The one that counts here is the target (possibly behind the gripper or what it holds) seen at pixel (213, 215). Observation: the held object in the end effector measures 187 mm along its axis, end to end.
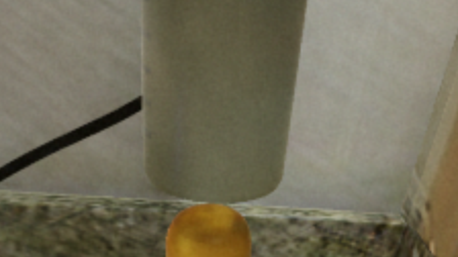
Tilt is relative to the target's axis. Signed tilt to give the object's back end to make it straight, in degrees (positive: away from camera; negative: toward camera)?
-3°
